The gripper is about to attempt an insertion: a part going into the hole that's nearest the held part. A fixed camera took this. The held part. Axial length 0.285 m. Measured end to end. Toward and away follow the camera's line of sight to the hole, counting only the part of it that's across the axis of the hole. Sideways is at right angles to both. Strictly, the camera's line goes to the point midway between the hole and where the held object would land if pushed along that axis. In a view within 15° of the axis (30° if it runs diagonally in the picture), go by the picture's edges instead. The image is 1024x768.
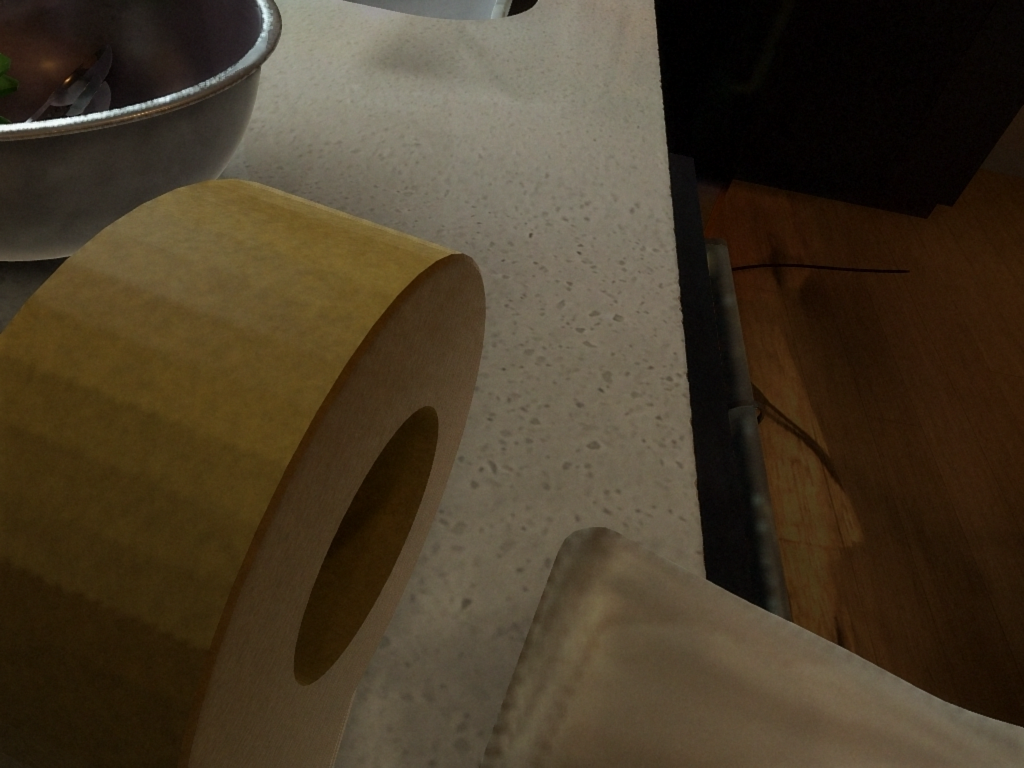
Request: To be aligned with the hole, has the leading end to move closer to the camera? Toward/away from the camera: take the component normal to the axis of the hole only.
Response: no

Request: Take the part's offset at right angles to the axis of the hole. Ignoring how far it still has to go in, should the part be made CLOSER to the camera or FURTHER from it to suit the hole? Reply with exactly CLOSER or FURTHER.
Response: FURTHER

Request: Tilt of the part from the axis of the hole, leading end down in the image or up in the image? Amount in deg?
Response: 0°
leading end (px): [511, 673]
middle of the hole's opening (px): [377, 538]
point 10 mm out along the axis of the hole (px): [433, 561]
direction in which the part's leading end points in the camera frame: [-0.93, -0.34, 0.13]
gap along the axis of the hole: 28 mm
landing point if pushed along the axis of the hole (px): [319, 592]
